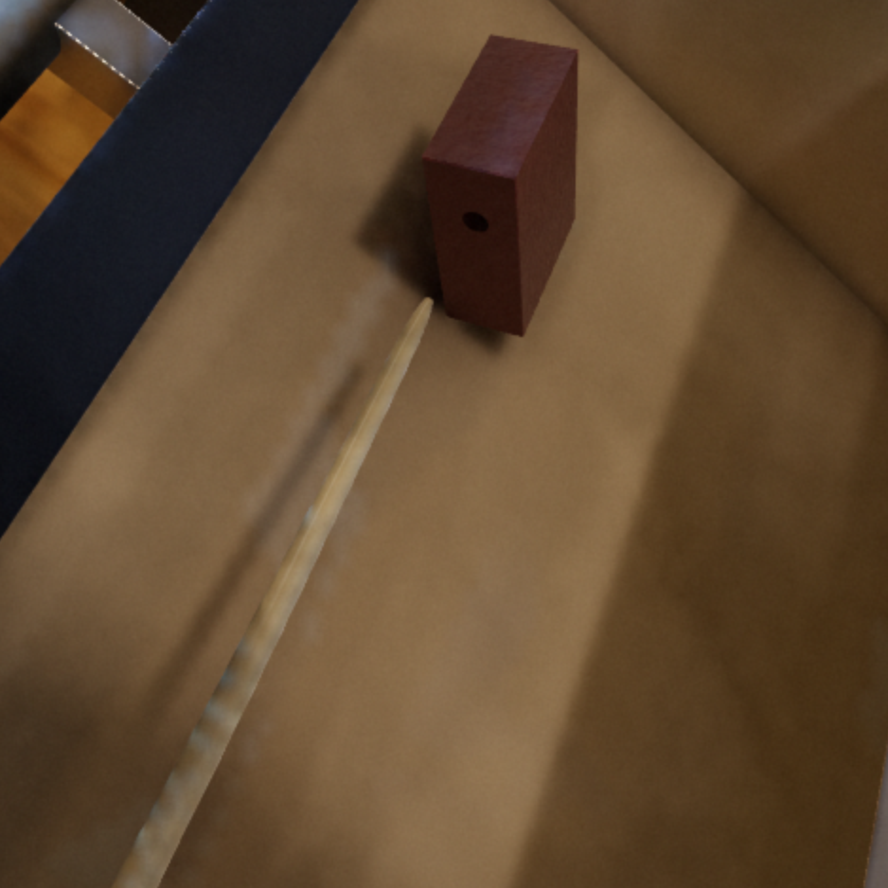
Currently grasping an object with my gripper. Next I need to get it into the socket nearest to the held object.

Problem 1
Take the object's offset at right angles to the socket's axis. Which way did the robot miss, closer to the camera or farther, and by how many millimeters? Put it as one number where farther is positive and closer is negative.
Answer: -4 mm

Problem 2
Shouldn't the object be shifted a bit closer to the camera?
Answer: No

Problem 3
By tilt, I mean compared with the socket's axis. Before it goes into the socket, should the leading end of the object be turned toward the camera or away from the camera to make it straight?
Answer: toward

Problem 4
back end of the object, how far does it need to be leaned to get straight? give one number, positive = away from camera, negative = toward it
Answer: +16°

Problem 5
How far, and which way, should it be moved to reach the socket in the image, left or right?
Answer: 2 mm right
